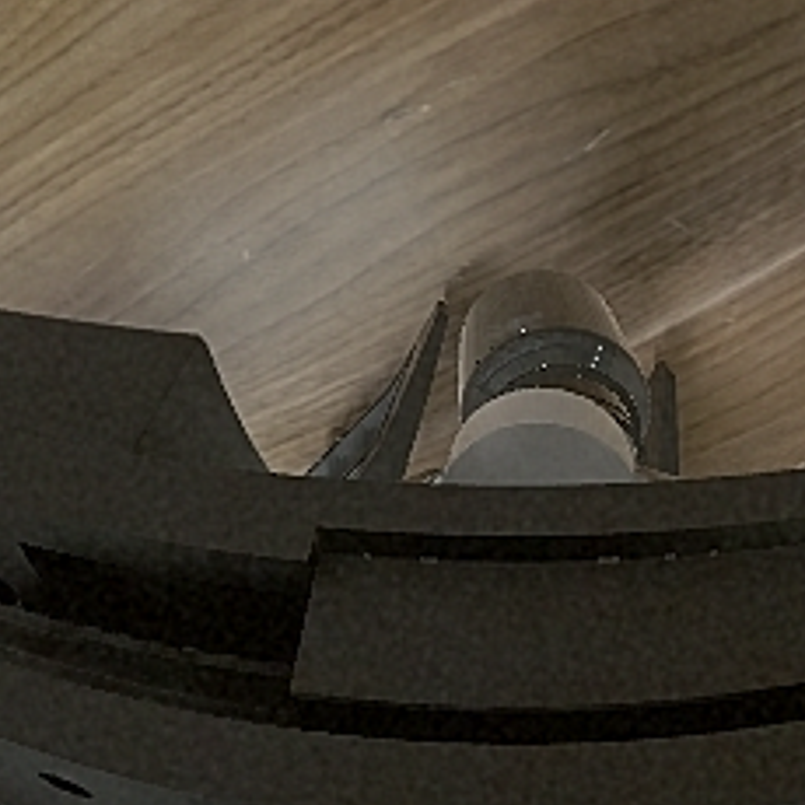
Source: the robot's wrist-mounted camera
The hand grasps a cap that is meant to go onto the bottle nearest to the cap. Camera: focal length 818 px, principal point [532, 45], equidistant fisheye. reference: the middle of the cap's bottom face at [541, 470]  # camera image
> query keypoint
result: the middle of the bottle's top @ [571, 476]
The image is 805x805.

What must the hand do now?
Tilt the cap's back end 5.4° to the right and 7.0° away from the viewer, pivoting on its leading end. Move the cap 5.8 mm to the right and 5.2 mm away from the viewer. Then push it straight on.
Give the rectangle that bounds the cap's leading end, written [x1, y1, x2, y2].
[449, 388, 633, 546]
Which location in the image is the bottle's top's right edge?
[649, 459]
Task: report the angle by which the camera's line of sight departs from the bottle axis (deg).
32.6°
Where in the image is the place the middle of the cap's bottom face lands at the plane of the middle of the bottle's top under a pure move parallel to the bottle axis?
[539, 462]
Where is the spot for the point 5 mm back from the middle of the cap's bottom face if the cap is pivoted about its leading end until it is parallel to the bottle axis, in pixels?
[543, 483]
